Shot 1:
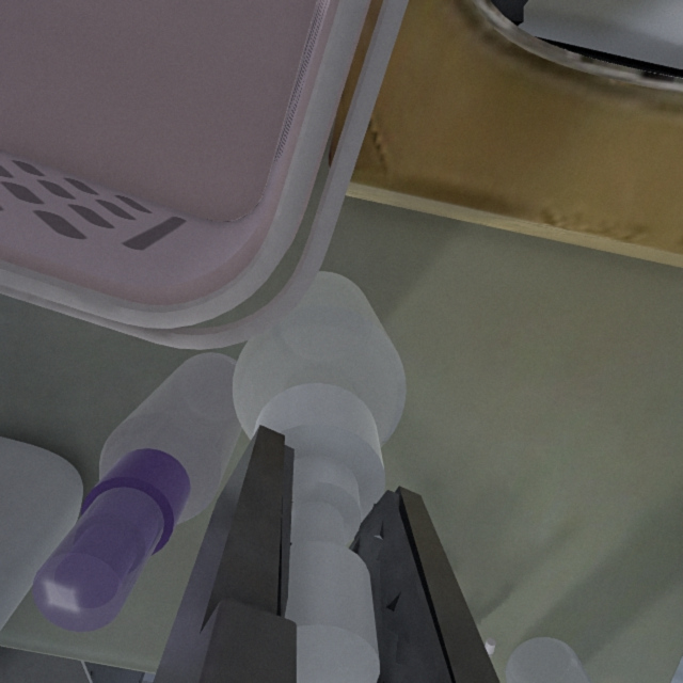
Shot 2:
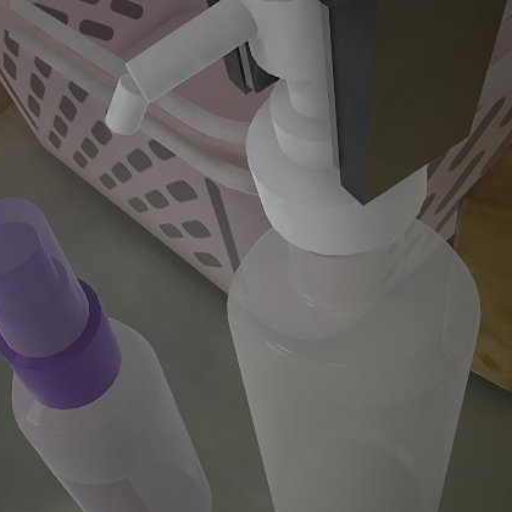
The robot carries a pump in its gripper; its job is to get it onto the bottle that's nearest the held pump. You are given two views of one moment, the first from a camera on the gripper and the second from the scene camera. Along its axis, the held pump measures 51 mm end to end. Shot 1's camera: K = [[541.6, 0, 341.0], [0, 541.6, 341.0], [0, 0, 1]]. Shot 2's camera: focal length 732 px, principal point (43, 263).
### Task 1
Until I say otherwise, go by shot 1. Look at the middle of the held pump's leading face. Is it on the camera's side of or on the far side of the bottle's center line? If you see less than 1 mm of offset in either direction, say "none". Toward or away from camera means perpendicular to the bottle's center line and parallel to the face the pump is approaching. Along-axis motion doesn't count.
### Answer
none
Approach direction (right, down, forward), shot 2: [0.32, 0.60, 0.74]
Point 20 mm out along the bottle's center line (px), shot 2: (343, 188)
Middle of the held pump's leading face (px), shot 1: (316, 436)
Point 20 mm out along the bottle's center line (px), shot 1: (318, 439)
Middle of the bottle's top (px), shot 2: (345, 262)
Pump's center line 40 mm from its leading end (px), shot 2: (300, 20)
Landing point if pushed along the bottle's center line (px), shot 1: (317, 405)
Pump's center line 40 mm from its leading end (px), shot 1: (307, 604)
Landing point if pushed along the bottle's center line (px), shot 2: (343, 259)
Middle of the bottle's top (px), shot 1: (319, 407)

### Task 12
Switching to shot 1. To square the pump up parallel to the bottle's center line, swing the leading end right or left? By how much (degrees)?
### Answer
0°

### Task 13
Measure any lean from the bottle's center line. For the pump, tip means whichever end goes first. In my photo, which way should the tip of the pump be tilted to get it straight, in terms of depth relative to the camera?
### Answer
Away from the camera
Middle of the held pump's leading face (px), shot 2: (341, 188)
